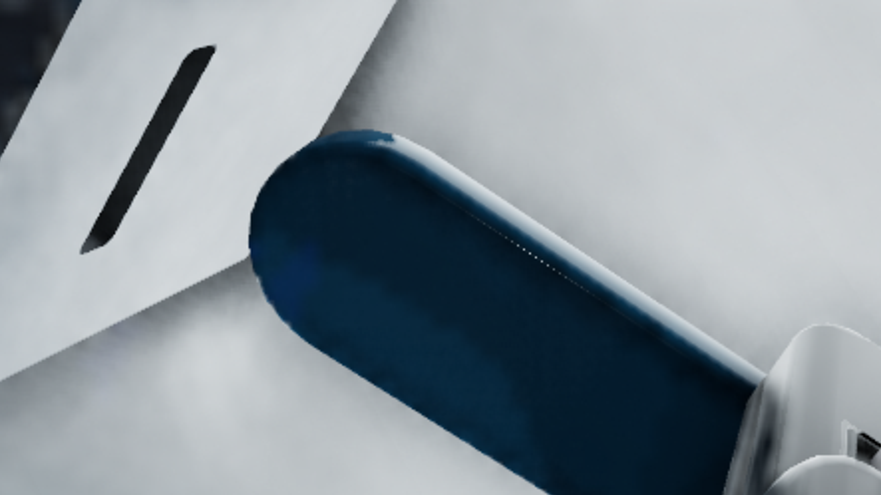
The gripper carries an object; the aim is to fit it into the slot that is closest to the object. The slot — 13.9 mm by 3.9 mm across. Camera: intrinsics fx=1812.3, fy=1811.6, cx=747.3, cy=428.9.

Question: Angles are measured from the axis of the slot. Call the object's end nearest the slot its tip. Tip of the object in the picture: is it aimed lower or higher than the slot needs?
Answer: lower

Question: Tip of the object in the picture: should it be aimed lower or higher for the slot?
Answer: higher

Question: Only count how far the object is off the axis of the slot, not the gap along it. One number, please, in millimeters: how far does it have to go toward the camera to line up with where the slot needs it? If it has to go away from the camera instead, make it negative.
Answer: -2.2 mm

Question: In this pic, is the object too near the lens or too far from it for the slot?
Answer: Too near

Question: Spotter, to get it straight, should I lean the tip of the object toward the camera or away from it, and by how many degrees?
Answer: Away from the camera, 5°

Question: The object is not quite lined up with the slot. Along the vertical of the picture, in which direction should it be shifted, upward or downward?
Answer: Downward

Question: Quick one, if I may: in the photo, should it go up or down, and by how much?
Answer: Down, 2.2 mm
